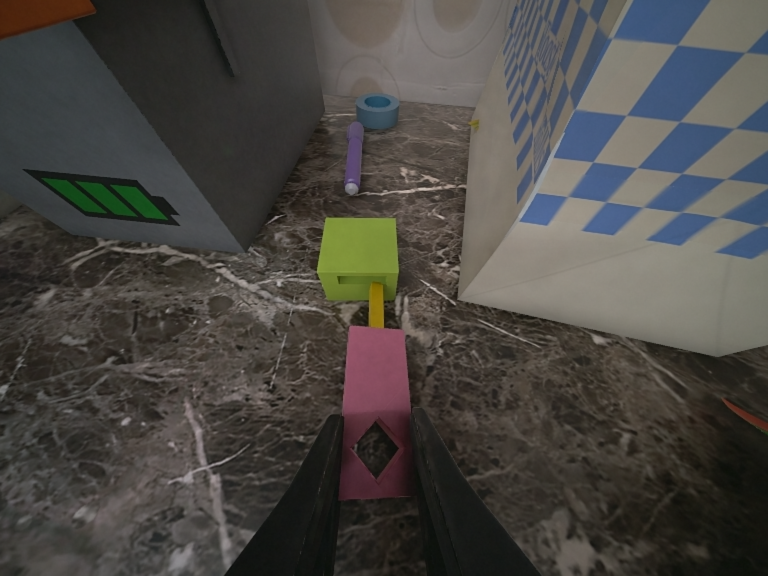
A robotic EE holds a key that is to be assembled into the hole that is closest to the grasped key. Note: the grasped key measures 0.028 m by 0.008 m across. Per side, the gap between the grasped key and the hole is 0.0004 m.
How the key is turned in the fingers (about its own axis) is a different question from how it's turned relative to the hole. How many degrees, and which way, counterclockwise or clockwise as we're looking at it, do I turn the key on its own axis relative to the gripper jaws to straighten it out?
12 degrees counterclockwise
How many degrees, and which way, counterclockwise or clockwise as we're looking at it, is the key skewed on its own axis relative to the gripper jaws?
12 degrees clockwise
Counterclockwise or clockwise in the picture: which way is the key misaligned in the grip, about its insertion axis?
clockwise
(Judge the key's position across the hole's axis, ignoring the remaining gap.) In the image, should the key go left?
Yes
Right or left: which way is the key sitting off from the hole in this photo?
right
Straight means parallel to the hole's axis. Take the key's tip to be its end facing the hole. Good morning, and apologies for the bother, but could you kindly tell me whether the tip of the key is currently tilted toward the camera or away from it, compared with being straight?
Away
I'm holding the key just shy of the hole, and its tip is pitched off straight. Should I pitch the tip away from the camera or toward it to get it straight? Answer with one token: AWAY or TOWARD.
TOWARD
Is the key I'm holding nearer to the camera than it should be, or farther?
It's farther than it should be.
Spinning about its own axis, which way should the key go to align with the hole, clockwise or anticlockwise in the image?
It should go anticlockwise.
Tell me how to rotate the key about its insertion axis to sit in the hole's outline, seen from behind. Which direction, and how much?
Counterclockwise, 11 degrees
